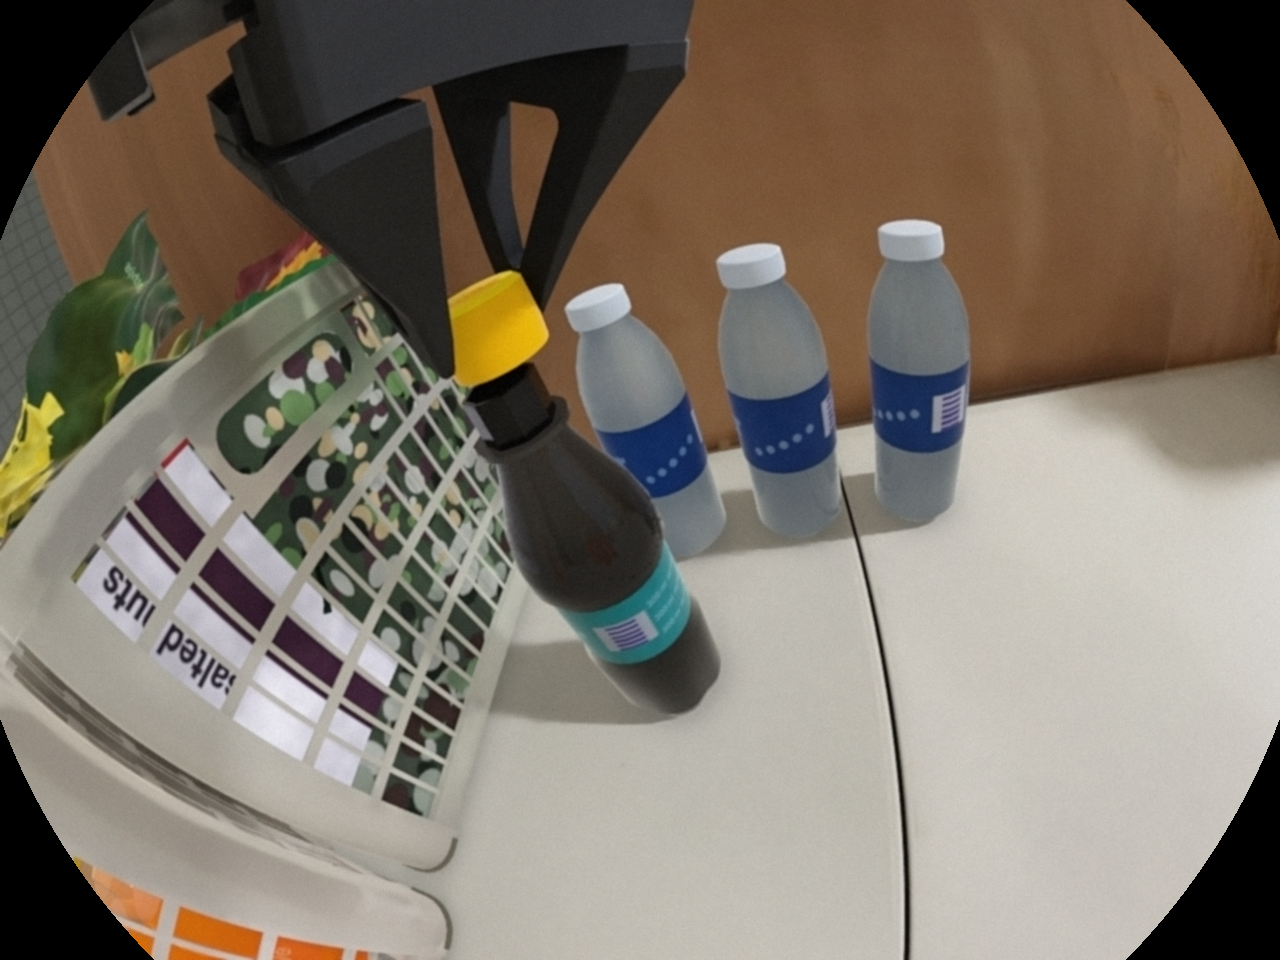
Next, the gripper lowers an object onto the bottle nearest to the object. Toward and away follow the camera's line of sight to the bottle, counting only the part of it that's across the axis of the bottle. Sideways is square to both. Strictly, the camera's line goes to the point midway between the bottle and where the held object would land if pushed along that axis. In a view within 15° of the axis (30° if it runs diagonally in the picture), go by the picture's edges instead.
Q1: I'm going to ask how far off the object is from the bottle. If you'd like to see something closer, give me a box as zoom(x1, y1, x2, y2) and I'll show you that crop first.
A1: zoom(440, 260, 600, 420)
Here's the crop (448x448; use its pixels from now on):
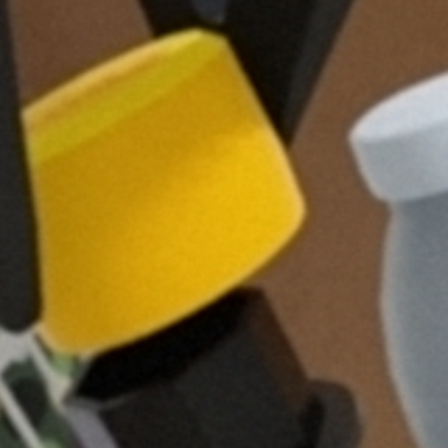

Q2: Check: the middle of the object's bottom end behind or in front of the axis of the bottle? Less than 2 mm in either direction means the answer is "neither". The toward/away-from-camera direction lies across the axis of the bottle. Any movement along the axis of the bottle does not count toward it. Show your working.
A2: Bottom at (172, 269), bottle at (160, 344)
Gap along the axis ≈ 7.1 mm
Pushed straight on, it lands at (205, 330)
Its miss has a component of 10.2 px toward the viewer
Scale that way ≈ 3.17 px/mm
Offset = 10.2 / 3.17 = 3.2 mm
=> In front

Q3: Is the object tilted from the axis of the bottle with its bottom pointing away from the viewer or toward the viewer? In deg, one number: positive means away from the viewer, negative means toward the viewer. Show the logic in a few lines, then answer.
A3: If it were straight, the object would be seen about 74° from end-on
It's seen about 73° from end-on
Its back end leans 74 - 73 = 1° toward the viewer, so its bottom points away from the viewer
=> 1
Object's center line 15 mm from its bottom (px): (100, 133)
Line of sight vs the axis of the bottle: 72 deg
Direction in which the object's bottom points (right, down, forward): [0.33, 0.72, 0.61]
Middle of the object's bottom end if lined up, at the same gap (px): (127, 284)
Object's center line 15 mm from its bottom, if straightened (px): (101, 132)
